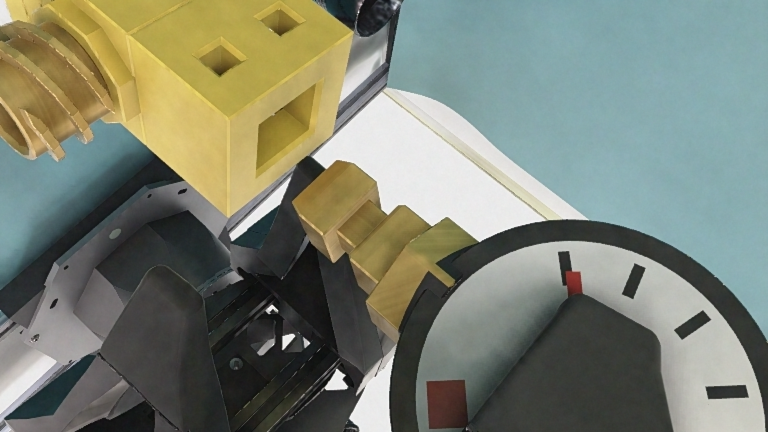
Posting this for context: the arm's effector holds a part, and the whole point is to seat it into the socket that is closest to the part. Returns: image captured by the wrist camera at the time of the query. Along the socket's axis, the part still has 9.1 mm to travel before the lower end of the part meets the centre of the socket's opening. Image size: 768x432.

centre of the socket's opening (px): (289, 128)
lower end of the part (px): (319, 193)
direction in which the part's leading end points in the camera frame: [-0.73, -0.60, 0.33]
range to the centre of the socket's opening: 11.0 cm
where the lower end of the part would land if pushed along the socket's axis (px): (278, 159)
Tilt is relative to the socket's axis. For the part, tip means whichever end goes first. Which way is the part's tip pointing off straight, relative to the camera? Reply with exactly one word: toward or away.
away
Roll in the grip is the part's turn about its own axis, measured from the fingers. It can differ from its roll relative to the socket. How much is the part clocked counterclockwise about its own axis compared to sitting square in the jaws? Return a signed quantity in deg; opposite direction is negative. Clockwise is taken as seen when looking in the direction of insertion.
8
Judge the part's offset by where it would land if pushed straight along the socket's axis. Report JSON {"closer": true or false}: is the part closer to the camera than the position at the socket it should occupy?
{"closer": false}
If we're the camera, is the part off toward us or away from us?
away from us
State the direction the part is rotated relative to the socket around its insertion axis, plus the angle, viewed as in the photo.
counterclockwise, 15°
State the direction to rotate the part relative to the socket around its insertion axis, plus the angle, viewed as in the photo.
clockwise, 15°
